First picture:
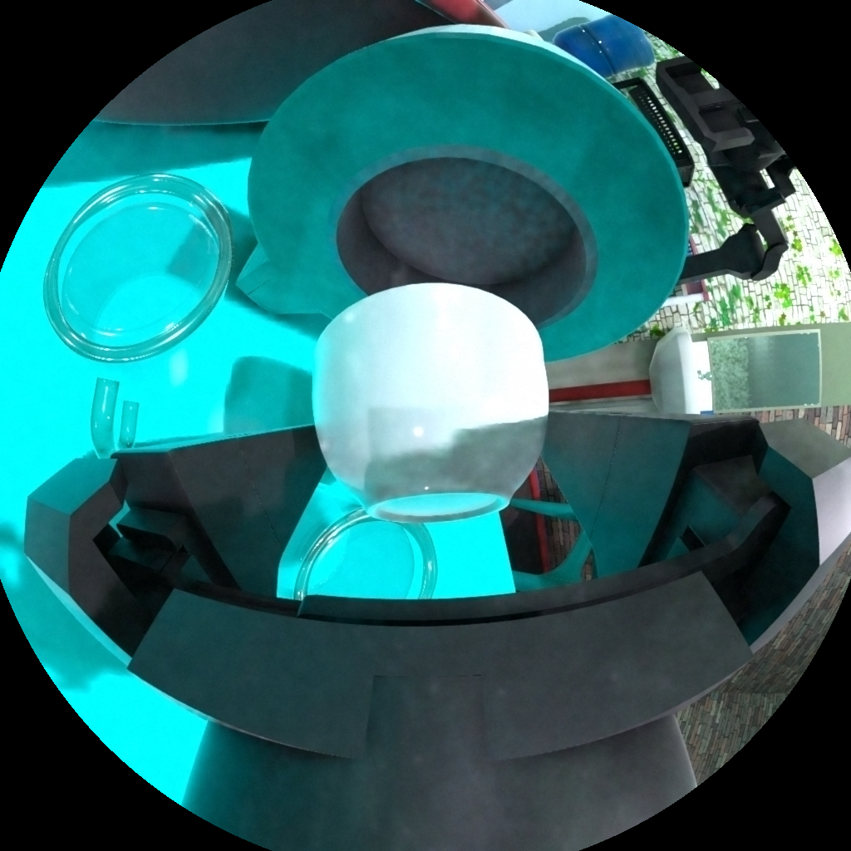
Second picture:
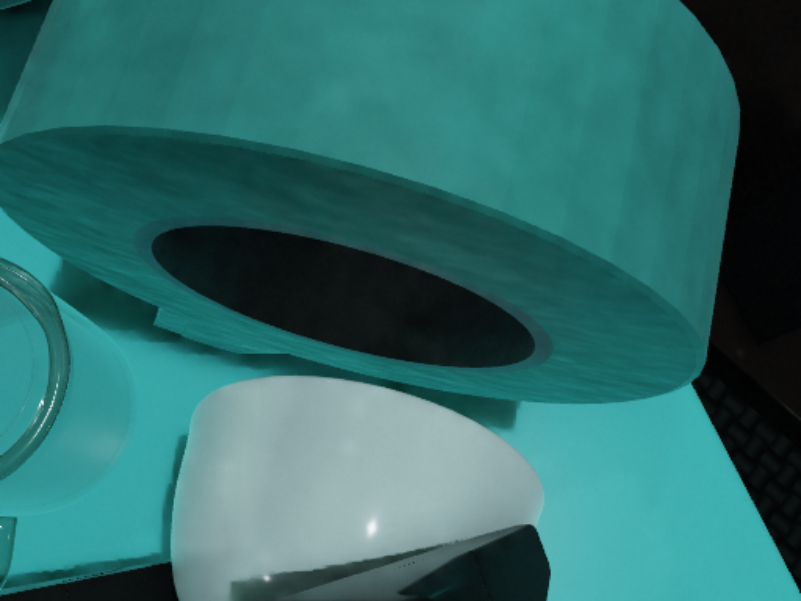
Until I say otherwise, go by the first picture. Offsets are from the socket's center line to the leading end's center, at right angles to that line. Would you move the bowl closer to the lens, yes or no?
Yes
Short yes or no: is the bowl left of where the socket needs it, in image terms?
Yes
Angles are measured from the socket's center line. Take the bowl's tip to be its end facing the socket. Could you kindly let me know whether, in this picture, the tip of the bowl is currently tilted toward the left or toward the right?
The tip is tilted toward the left.
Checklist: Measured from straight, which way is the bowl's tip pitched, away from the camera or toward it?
The tip is pitched 14.8° away from the camera.
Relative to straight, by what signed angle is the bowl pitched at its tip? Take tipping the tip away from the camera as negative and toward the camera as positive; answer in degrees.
-14.8°
